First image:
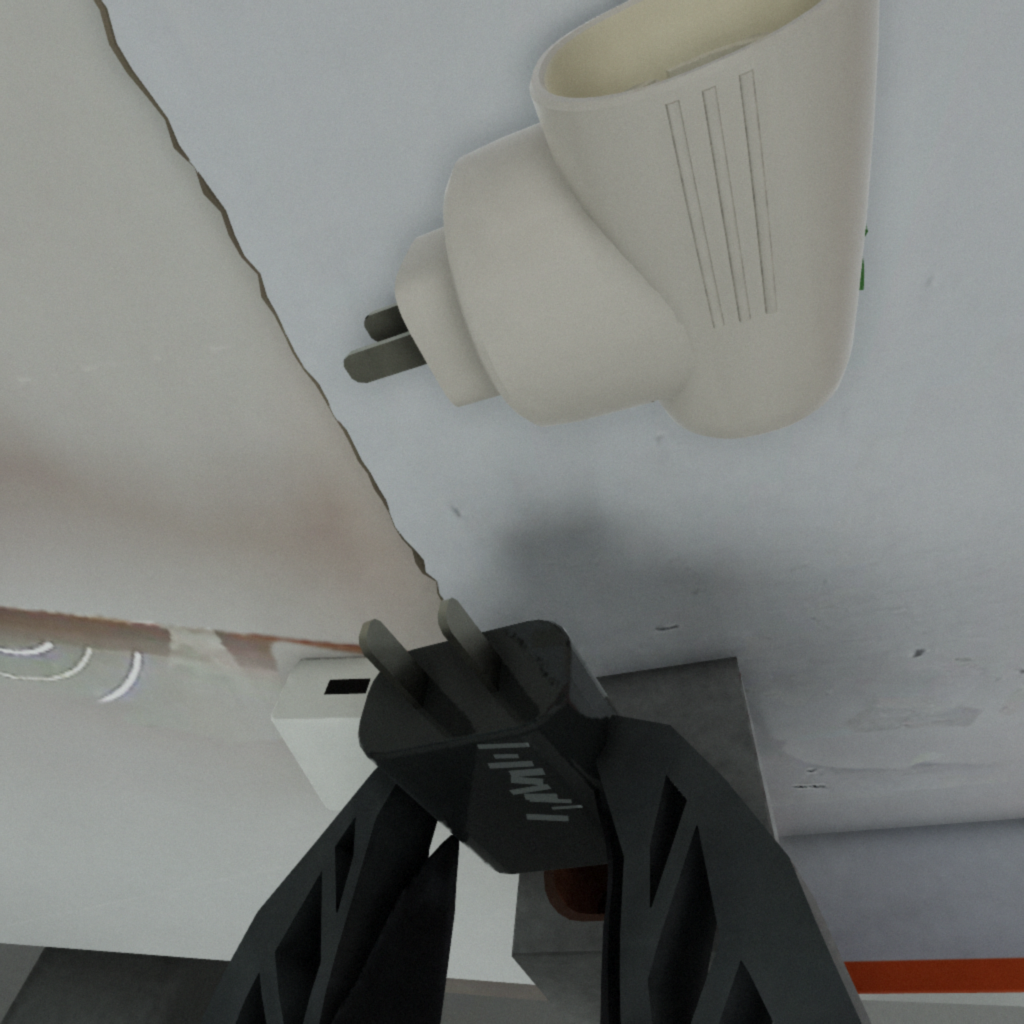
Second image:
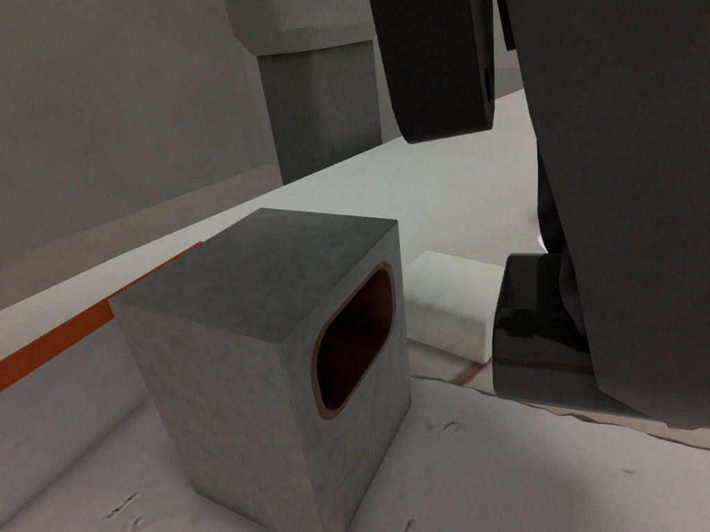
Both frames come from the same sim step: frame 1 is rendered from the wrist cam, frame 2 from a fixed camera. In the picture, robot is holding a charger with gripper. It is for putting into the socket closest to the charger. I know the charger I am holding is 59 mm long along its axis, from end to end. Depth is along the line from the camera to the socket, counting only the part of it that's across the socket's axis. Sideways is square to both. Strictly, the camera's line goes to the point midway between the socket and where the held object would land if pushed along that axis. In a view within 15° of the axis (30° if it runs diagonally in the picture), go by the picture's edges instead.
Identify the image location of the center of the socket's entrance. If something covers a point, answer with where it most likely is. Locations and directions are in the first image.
(639, 854)
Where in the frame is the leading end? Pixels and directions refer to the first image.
(568, 813)
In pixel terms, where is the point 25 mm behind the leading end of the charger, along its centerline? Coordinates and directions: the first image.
(510, 745)
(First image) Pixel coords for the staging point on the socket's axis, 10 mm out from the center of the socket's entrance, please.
(628, 831)
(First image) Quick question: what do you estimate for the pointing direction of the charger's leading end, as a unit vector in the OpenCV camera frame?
[0.43, 0.71, 0.56]
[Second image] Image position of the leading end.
(502, 319)
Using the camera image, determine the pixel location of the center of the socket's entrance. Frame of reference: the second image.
(360, 334)
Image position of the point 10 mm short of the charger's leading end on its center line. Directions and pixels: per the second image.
(552, 323)
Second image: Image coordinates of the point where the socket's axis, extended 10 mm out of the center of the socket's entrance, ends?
(398, 343)
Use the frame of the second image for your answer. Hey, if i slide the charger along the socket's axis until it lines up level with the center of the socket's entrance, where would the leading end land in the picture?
(367, 295)
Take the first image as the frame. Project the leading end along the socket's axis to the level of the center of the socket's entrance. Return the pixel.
(613, 893)
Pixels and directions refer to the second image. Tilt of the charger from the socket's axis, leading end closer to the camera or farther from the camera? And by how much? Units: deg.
2° closer
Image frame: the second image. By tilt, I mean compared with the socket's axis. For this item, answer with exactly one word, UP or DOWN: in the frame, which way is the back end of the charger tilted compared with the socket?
UP
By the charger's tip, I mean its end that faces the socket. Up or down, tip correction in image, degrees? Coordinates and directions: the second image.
Up 6°
